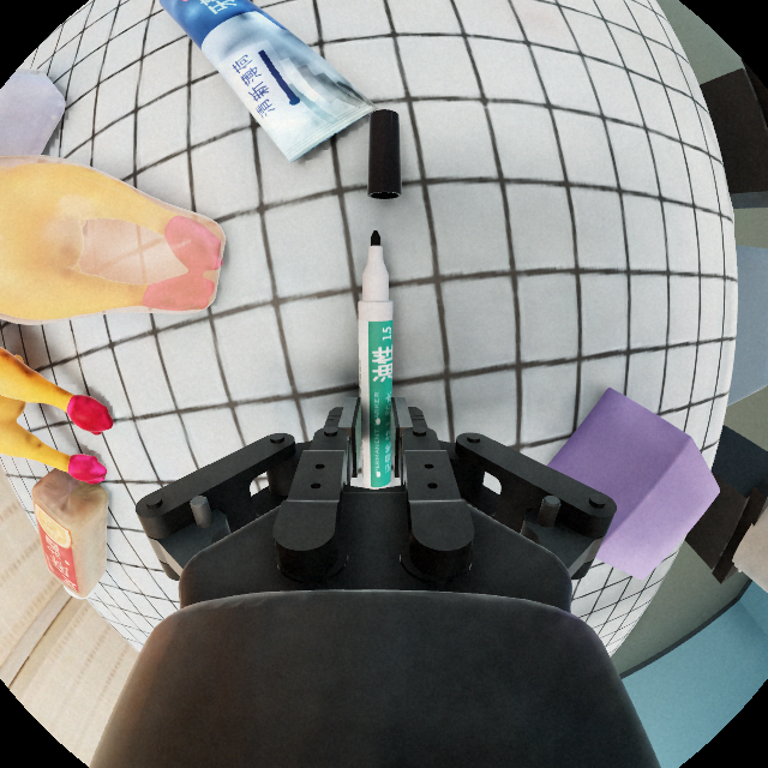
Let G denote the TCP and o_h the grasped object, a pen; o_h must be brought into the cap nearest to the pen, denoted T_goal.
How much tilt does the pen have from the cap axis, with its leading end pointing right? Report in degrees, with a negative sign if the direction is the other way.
0
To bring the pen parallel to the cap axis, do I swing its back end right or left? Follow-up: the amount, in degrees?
0°
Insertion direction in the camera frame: [0.00, -0.95, -0.31]
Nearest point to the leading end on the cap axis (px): [384, 230]
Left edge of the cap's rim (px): [370, 195]
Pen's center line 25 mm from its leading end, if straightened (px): [375, 286]
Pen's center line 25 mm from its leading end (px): [375, 286]
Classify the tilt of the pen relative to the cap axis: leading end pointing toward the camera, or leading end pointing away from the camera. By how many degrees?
Away, 1°
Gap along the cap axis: 16.1 mm
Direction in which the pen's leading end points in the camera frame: [0.00, -0.96, -0.29]
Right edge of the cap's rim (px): [398, 195]
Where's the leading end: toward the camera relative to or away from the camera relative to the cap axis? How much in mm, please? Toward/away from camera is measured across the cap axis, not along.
Can't tell exactly from this view: probably between 6.0 mm toward and 4.0 mm away. I'd look again from closer, or from another side.
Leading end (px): [375, 230]
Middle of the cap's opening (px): [384, 195]
